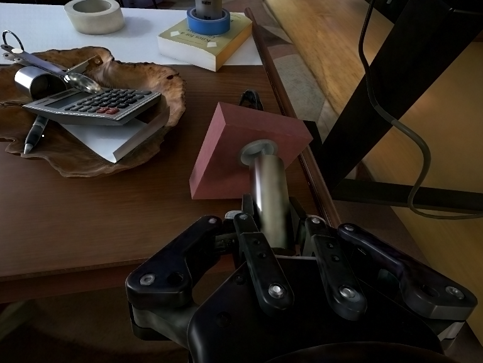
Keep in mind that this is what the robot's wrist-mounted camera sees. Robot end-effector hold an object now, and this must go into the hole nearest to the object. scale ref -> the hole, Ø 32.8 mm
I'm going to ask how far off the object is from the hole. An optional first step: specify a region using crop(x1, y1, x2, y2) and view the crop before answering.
crop(230, 120, 400, 290)
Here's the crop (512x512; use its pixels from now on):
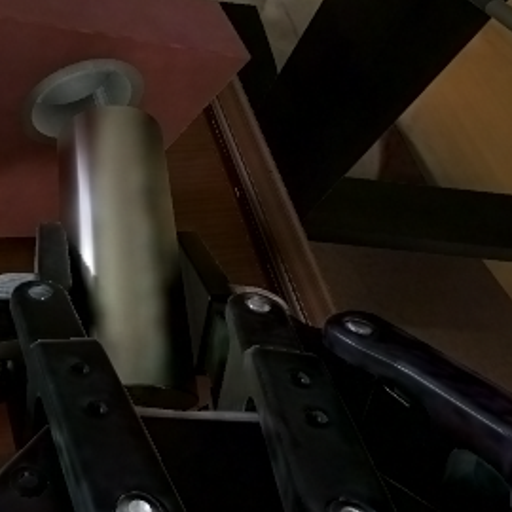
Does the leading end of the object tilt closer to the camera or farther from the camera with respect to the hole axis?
Farther
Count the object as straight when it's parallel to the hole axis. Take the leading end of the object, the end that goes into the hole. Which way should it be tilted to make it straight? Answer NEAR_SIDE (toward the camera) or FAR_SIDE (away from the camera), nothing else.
NEAR_SIDE
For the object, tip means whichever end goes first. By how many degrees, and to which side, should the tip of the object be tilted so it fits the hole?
14° to the left
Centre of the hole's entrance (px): (81, 105)
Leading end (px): (109, 139)
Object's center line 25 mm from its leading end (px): (114, 210)
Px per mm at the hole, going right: 3.2
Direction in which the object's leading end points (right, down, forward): [0.01, -0.84, 0.55]
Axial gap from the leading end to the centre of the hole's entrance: 15 mm
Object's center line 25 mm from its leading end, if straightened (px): (137, 209)
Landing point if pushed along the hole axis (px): (94, 101)
